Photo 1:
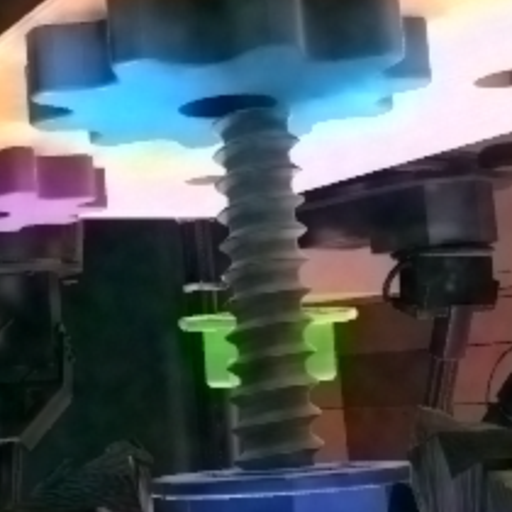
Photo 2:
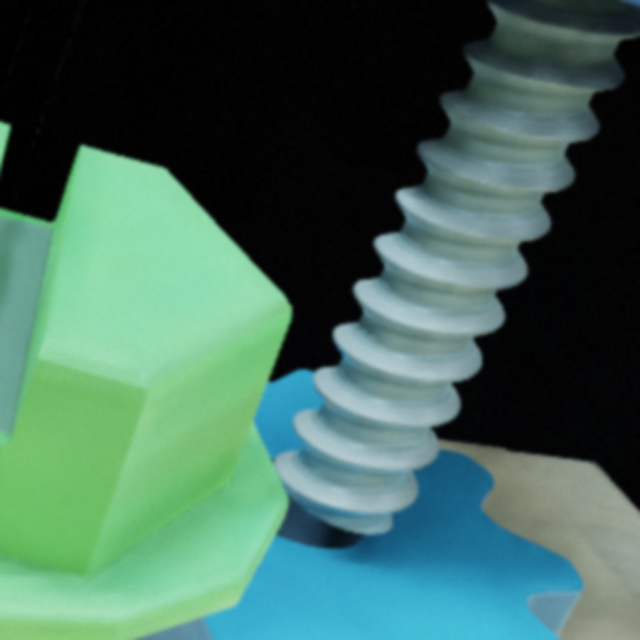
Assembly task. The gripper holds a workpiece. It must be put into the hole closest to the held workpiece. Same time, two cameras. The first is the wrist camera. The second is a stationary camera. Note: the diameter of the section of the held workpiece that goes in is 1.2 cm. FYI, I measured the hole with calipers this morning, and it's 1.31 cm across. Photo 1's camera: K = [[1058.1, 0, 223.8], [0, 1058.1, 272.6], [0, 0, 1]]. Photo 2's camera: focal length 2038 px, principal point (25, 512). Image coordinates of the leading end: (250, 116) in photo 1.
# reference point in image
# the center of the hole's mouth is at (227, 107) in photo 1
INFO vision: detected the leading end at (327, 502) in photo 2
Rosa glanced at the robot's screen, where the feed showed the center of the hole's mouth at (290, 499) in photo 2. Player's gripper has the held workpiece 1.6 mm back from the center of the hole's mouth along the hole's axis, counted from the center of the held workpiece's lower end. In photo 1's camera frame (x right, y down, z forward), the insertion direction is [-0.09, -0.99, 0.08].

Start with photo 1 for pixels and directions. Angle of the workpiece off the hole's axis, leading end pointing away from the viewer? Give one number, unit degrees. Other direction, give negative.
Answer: +4
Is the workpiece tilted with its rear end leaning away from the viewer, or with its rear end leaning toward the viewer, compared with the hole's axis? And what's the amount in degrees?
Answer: toward, 4°
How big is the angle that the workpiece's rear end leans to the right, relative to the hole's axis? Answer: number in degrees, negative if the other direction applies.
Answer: -1
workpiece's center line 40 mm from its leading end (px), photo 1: (272, 416)
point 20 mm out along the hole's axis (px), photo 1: (240, 254)
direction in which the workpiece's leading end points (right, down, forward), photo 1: [-0.07, -0.99, 0.15]
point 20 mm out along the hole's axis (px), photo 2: (387, 290)
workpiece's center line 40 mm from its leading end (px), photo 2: (544, 44)
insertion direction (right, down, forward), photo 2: [-0.31, 0.81, 0.49]
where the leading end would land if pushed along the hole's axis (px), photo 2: (320, 518)
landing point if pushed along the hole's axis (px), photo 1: (249, 105)
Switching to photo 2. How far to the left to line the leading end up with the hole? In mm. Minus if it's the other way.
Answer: +2.8
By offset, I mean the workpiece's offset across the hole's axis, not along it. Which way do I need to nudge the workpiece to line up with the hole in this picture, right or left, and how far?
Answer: Left, 2.8 mm
